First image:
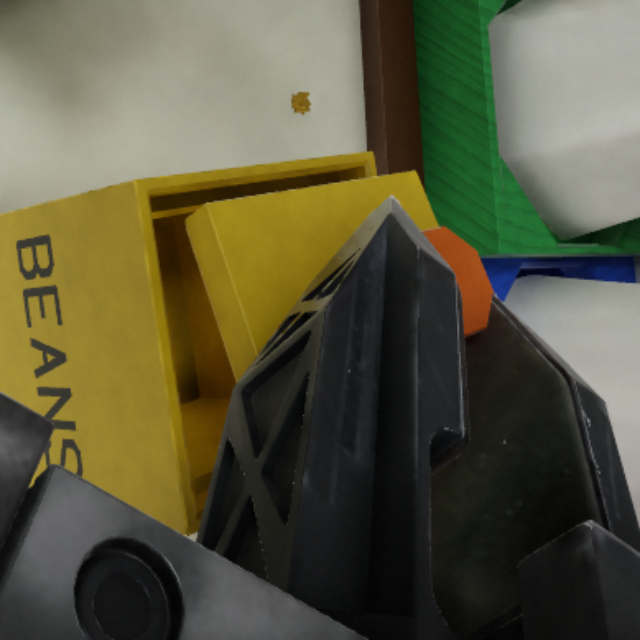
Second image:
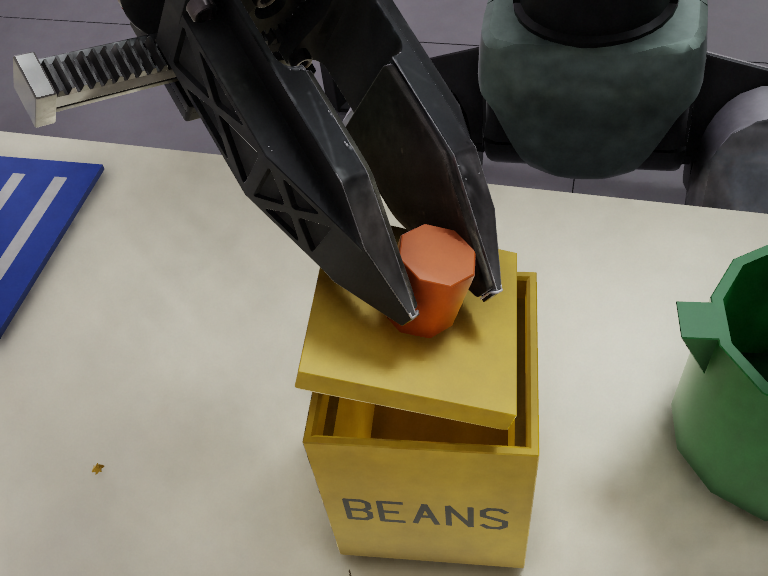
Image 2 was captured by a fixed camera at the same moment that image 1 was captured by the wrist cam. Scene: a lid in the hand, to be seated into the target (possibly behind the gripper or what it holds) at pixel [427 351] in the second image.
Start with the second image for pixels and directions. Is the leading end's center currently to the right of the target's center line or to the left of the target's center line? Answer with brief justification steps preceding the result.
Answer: Leading end at (409,327), target at (427,351)
Gap along the axis ≈ 10.3 mm
Pushed straight in, it lands at (412,353)
Its miss has a component of 14.9 px to the left
Scale that way ≈ 4.2 px/mm
Offset = 14.9 / 4.2 = 3.5 mm
So: left
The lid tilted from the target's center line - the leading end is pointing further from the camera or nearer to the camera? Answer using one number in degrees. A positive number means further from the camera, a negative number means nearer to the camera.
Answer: 2
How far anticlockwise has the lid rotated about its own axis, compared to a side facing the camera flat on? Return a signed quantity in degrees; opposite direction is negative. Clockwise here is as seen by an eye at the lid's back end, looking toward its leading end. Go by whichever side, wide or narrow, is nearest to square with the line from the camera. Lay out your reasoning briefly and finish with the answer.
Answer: Across its leading end, its midline runs from (312,306) to (505,347)
Square to the camera, that would run from (317,291) to (503,363)
So it's rolled about 12° anticlockwise
So: 12
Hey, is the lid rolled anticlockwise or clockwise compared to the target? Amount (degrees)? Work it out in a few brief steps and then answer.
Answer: Across its leading end, its midline runs from (312,306) to (505,347)
Matched to the target, that would run from (312,307) to (505,347)
So it's rolled about 0°
So: 0°
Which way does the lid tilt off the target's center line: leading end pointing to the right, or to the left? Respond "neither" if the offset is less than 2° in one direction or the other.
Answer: left
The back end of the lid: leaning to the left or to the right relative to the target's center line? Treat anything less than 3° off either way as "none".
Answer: right
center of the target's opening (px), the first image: (294,315)
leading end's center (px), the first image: (343,334)
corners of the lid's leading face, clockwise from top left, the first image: (179,224), (388,188), (483,427), (281,534)
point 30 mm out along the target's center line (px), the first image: (429,307)
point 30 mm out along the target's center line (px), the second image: (420,269)
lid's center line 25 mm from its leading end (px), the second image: (436,256)
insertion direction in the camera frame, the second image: [0.09, 0.63, 0.77]
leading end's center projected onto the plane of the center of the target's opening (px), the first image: (300,335)
